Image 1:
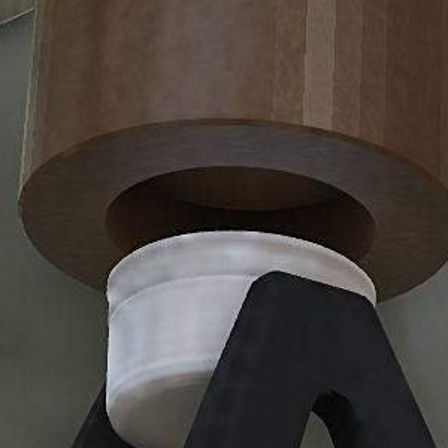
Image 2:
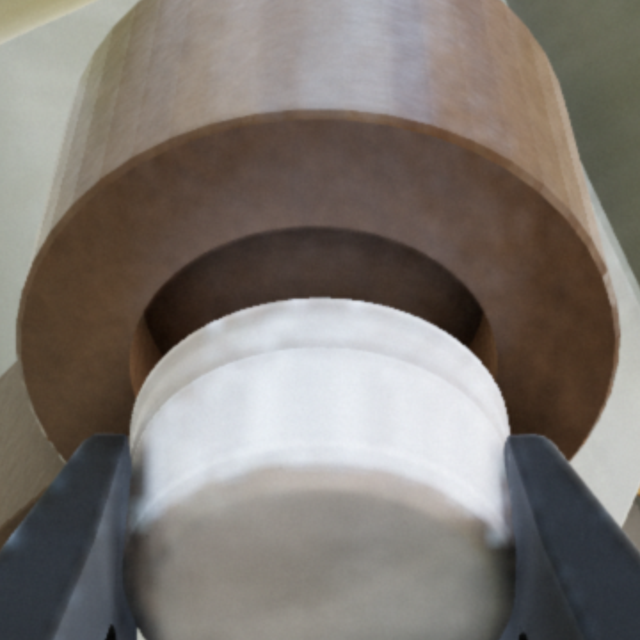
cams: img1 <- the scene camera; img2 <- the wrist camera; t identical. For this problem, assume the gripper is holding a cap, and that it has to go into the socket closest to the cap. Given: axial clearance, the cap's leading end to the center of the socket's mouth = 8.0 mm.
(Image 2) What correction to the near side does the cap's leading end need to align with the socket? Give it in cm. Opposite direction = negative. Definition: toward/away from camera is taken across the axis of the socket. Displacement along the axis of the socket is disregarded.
0.0
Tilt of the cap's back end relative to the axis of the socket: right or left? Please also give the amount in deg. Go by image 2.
0°
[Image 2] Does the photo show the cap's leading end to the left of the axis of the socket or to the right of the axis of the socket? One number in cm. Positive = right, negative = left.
0.1
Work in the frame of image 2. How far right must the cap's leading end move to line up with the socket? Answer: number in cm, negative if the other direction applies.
-0.1
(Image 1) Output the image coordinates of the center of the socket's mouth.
(240, 228)
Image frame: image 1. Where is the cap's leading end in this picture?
(241, 289)
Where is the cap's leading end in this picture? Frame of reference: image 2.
(316, 441)
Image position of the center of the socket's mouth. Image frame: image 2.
(311, 376)
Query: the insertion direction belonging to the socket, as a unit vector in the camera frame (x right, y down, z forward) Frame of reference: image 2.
[0.08, -0.68, 0.73]
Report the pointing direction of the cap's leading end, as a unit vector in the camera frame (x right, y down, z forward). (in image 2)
[0.07, -0.68, 0.73]
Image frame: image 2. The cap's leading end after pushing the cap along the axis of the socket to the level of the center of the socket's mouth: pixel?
(316, 378)
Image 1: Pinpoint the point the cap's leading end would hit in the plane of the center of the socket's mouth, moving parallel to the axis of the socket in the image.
(244, 227)
